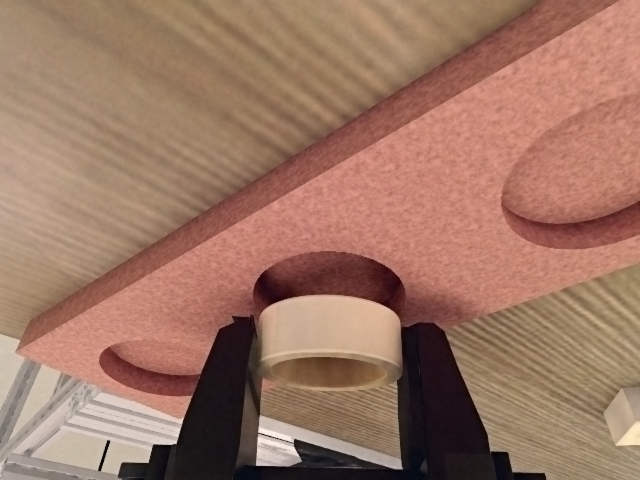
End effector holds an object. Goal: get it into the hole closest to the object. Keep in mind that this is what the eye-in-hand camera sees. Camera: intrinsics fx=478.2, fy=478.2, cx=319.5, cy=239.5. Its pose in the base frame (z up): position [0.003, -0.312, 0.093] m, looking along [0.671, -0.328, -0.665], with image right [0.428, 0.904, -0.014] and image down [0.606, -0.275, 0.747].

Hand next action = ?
Swing the object's tail end 11° to the near side, pivoting on its leading end. Shift the object 2.8 mm to the near side. Then guide it straight in.

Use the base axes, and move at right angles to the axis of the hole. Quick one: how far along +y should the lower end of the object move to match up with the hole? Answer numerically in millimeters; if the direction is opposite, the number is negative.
1.1

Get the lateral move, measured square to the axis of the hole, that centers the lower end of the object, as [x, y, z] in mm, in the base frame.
[-2.6, 1.1, 0.0]

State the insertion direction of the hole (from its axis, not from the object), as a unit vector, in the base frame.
[0.00, 0.00, -1.00]

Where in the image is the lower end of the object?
[329, 321]

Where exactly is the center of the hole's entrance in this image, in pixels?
[329, 300]

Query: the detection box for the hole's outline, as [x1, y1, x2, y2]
[252, 251, 405, 339]

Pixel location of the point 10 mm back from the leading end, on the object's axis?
[328, 356]

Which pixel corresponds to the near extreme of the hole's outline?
[329, 250]

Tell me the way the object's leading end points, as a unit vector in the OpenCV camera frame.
[0.03, -0.86, 0.50]

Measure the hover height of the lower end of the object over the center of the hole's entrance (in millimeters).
5.5

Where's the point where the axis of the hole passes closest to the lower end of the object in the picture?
[329, 316]

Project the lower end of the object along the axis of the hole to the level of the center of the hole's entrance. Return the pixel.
[329, 306]

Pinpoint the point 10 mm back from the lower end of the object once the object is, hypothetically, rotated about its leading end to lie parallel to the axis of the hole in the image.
[329, 353]
